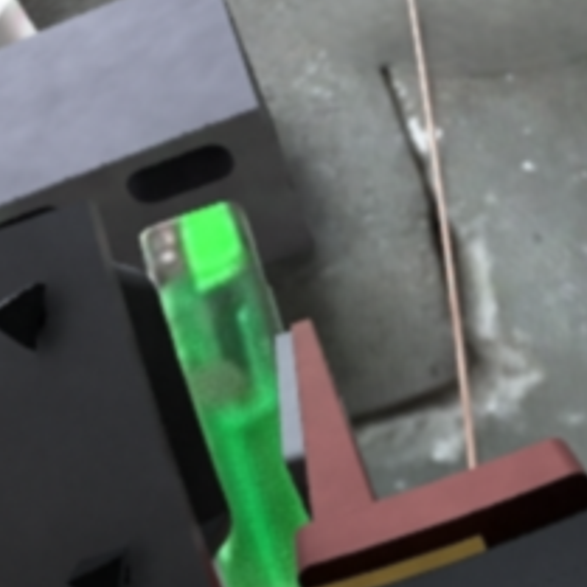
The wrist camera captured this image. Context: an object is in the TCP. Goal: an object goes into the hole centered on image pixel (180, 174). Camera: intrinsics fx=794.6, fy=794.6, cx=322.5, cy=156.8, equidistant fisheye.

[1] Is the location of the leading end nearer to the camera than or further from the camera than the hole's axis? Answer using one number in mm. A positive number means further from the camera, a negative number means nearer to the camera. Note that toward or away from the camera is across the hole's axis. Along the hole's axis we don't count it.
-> -15.8
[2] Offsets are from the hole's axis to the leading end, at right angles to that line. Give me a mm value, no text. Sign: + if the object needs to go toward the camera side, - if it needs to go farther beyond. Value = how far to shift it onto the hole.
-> -15.8
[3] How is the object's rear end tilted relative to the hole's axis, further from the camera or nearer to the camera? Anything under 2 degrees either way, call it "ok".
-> further
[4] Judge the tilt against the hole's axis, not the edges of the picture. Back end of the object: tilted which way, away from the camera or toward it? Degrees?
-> Away from the camera, 7°
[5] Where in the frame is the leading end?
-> (192,225)
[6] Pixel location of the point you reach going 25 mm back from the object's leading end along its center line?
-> (222,339)
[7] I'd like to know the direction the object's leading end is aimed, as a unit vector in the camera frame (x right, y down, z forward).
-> [-0.30, -0.83, 0.48]
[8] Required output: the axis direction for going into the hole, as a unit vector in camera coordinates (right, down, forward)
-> [-0.29, -0.75, 0.59]
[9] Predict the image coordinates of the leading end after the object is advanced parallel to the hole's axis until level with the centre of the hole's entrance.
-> (170,131)
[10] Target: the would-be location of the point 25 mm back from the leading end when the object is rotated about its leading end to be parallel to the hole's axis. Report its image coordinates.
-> (220,333)
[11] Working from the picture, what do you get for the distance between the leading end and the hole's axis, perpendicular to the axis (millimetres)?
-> 15.8
